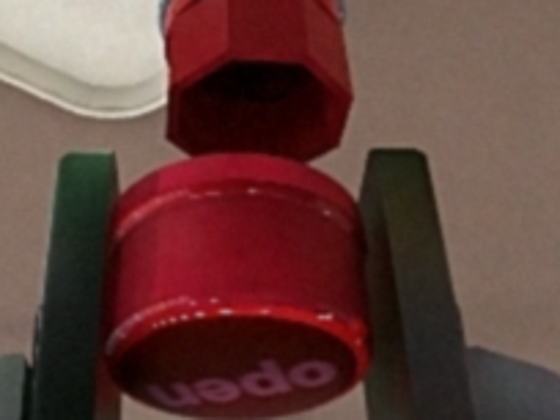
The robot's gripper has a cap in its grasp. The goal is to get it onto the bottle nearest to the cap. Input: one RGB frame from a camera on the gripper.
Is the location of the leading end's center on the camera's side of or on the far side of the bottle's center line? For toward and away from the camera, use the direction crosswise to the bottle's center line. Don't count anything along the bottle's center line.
Far side
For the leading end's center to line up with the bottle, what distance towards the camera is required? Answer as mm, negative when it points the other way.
2.0
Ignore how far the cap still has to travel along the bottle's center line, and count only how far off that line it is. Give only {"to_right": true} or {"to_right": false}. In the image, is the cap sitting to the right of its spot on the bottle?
{"to_right": false}
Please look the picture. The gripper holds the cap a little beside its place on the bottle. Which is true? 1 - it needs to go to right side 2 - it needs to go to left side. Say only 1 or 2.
1
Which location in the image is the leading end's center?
(235, 238)
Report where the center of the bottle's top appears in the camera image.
(257, 118)
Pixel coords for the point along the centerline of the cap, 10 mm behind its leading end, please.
(236, 314)
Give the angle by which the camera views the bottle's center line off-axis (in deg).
48
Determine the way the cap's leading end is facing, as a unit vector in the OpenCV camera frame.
[-0.05, -0.77, 0.64]
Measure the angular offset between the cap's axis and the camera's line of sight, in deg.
54
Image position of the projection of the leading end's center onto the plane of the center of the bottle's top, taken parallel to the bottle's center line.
(232, 130)
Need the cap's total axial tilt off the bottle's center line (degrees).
1
